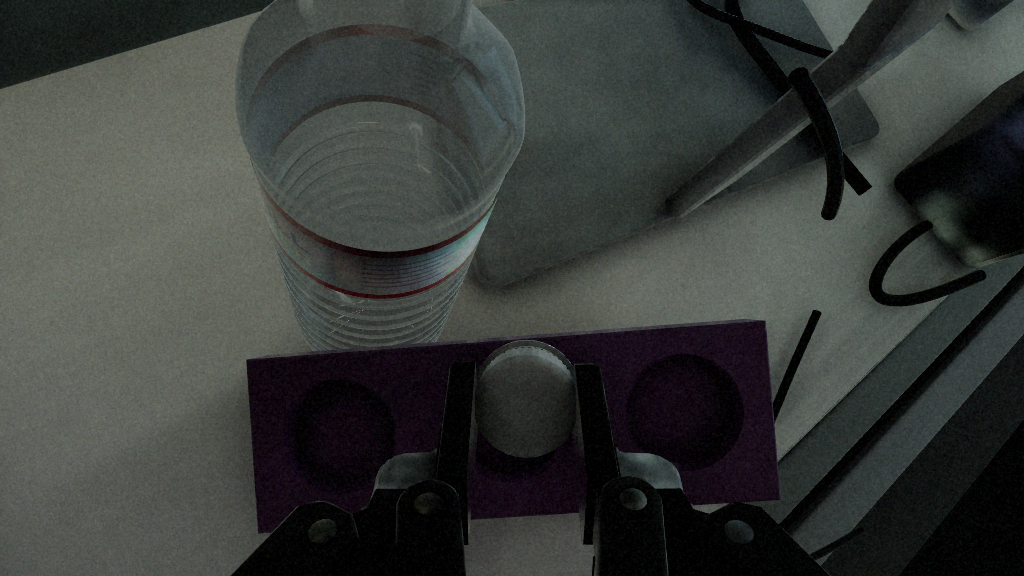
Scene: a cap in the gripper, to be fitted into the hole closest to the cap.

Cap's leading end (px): (527, 390)
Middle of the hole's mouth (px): (509, 424)
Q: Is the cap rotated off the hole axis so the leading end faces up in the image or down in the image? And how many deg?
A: 6.5° up
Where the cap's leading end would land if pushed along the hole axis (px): (528, 383)
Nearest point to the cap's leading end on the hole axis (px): (507, 435)
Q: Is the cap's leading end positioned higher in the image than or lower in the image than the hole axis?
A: Higher
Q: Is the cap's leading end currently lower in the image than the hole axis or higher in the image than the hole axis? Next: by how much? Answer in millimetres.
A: 12 mm higher
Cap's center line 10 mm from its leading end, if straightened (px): (526, 396)
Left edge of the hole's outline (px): (452, 424)
